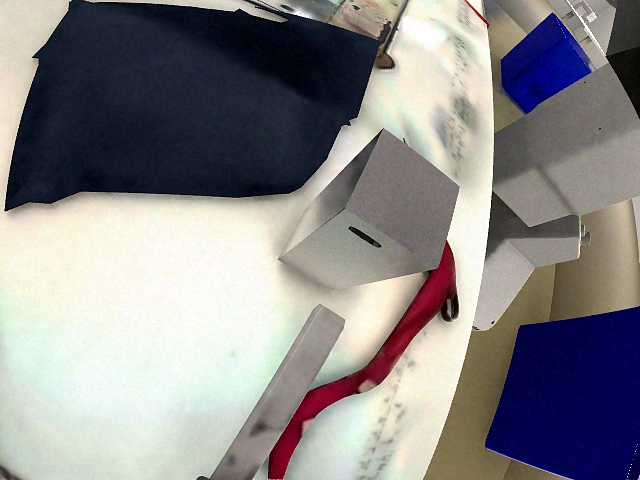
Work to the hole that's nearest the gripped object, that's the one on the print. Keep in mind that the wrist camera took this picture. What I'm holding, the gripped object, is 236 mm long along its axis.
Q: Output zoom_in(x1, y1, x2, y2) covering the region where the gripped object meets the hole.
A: zoom_in(170, 150, 440, 420)
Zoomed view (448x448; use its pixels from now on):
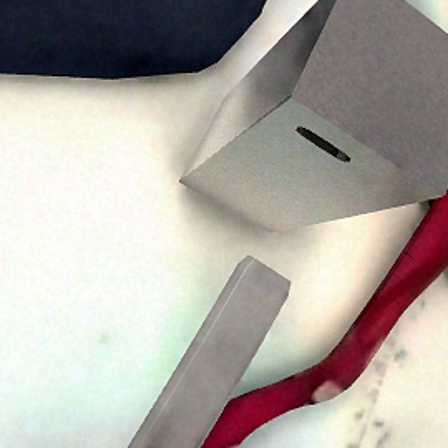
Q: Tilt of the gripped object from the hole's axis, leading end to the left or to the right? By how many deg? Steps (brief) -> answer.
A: Leading end at (269, 269)
20 mm back along its center line: (214, 364)
If it were straight, that would be at (223, 368)
The difference has a component of 9.5 px to the left
At about 5.7 px/mm, that's 9.5 / 5.7 = 1.7 mm
Its rear end leans asin(1.7 / 20) = 5° that way, so its leading end points to the right
Final answer: right, 5°
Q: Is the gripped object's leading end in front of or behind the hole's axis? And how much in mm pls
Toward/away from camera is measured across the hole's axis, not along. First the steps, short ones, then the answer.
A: Leading end at (269, 269), hole at (323, 144)
Gap along the axis ≈ 26.7 mm
Pushed straight in, it lands at (324, 146)
Its miss has a component of 1.5 px away from the viewer
Scale that way ≈ 2.14 px/mm
Offset = 1.5 / 2.14 = 0.7 mm
Final answer: behind, 0.7 mm
